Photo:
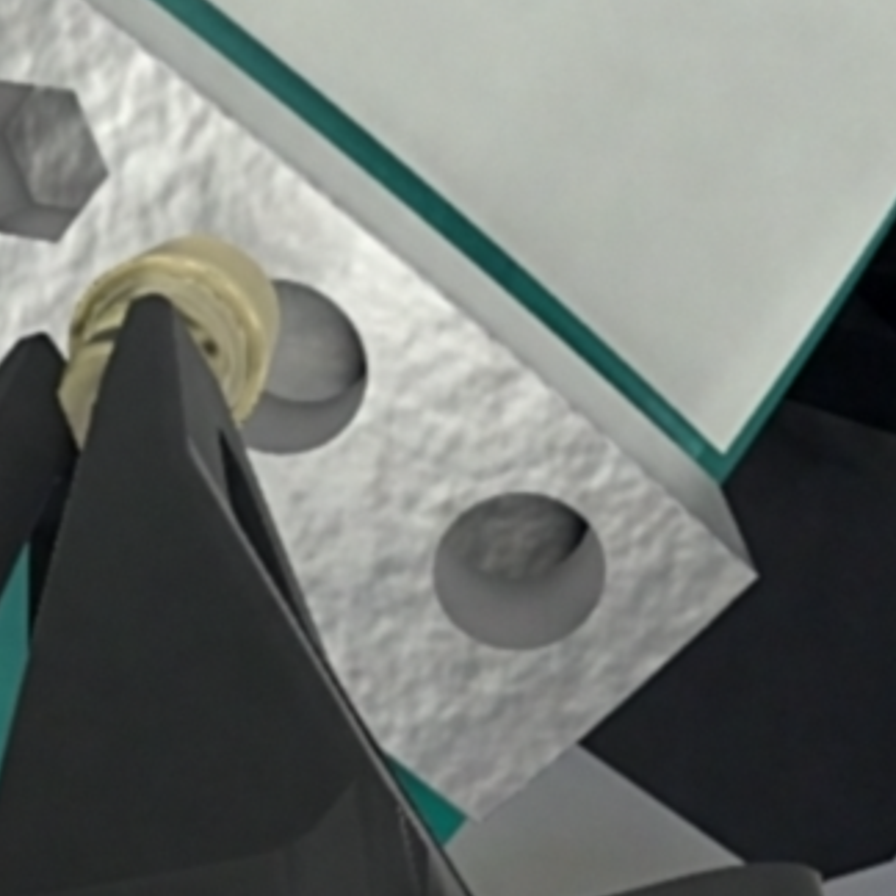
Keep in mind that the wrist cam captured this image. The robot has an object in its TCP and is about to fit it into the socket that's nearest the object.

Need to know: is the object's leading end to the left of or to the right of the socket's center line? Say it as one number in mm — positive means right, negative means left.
-8.1
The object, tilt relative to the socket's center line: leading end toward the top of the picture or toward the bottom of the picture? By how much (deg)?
Up, 1°
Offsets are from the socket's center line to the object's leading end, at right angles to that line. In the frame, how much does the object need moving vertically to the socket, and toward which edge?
9.5 mm, toward the bottom edge
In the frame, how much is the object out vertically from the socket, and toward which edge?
9.5 mm, toward the top edge
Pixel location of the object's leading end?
[200, 313]
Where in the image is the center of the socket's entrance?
[276, 368]
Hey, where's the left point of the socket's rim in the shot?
[185, 362]
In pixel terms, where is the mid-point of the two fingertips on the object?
[116, 357]
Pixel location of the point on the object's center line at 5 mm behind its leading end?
[192, 323]
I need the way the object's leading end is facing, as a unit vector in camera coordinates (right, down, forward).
[0.22, -0.33, 0.92]
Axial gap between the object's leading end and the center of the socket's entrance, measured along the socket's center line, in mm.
10.0 mm
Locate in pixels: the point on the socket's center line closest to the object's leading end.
[263, 390]
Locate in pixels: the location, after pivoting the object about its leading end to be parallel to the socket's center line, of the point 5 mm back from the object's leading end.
[191, 322]
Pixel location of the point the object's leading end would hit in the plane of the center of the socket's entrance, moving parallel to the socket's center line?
[216, 295]
